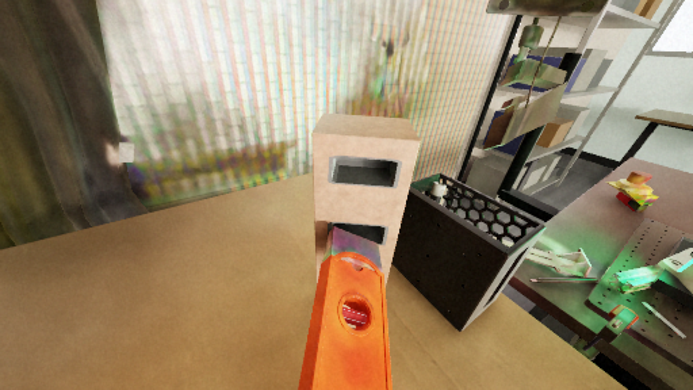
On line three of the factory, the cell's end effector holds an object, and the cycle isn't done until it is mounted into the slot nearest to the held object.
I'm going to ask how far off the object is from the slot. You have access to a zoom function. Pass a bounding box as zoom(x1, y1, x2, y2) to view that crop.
zoom(200, 120, 470, 390)
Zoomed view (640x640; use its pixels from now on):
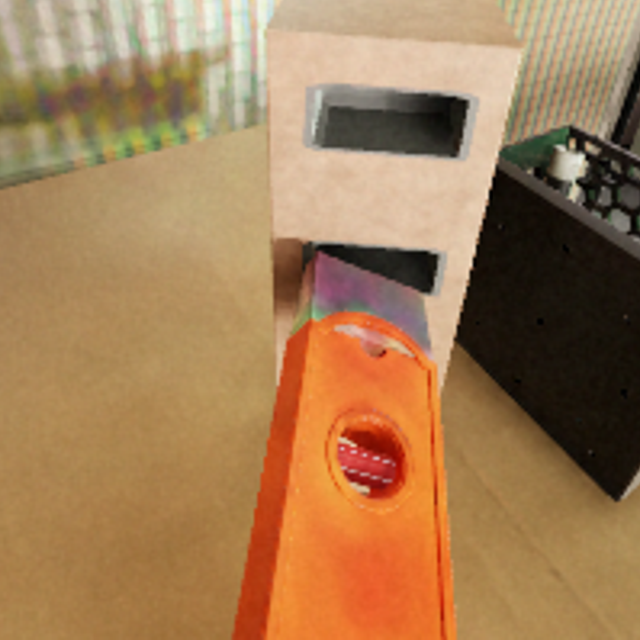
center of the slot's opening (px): (372, 269)
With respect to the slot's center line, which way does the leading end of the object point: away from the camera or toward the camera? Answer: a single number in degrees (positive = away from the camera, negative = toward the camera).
-4.8
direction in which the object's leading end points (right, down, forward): [0.07, -0.62, 0.78]
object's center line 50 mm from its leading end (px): (358, 420)
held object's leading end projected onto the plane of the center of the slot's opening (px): (366, 264)
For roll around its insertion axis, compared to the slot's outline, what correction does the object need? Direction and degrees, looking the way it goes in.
Counterclockwise 24.9°
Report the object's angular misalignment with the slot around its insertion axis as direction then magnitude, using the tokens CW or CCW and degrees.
CW 24.9
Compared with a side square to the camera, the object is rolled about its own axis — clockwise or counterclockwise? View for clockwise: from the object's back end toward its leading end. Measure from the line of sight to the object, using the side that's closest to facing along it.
clockwise
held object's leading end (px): (365, 276)
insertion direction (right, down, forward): [0.06, -0.55, 0.83]
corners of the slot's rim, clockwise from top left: (310, 241), (440, 252), (432, 294), (309, 284)
